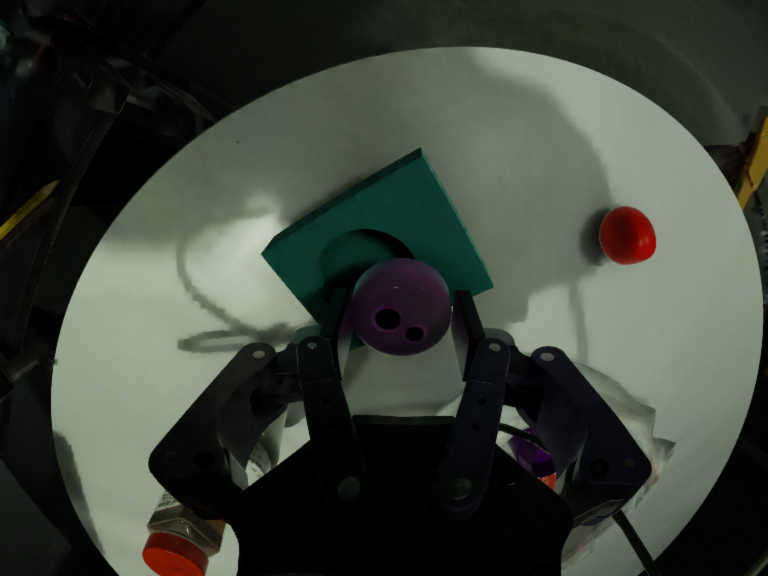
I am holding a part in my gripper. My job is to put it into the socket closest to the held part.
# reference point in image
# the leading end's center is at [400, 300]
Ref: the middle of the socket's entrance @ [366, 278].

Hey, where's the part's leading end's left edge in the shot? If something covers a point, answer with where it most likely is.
[351, 295]
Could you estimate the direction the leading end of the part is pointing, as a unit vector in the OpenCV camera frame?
[0.05, -0.52, 0.85]
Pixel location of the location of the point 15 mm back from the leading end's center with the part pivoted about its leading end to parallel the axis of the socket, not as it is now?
[399, 320]
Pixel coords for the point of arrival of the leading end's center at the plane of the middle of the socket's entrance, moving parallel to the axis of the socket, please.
[401, 290]
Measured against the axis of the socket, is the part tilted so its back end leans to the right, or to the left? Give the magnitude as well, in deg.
1° right
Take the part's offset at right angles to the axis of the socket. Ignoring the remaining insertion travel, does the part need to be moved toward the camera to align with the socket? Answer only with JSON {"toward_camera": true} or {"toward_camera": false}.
{"toward_camera": true}
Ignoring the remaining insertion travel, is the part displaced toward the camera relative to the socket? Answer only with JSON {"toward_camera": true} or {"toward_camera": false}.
{"toward_camera": false}
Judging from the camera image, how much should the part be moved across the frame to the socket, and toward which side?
17.3 mm toward the left
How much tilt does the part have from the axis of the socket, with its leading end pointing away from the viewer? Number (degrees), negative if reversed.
1
